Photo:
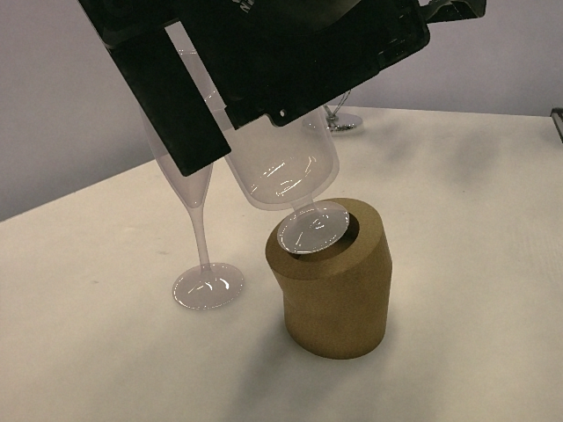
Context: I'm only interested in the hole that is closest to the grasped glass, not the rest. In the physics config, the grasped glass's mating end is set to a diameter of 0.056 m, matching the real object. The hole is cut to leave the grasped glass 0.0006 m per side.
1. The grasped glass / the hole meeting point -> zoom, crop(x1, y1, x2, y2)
crop(200, 50, 450, 300)
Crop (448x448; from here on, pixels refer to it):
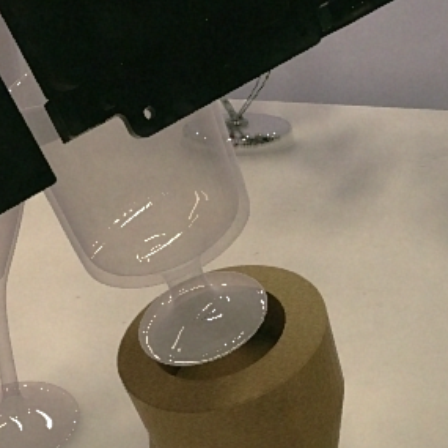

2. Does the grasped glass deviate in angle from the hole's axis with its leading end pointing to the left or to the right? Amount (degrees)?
1° right

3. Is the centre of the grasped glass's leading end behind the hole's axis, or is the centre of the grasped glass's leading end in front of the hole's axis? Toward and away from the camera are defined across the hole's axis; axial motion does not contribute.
behind

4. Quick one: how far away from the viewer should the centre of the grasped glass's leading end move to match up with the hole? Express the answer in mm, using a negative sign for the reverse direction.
-6.0
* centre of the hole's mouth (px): (216, 329)
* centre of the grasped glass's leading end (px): (203, 319)
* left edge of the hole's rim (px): (152, 354)
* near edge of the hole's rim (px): (234, 373)
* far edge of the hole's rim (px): (202, 292)
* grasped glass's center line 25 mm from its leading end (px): (183, 273)
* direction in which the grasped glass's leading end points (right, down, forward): [0.36, 0.77, 0.53]
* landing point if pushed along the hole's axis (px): (204, 324)
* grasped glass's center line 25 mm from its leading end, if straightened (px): (184, 272)
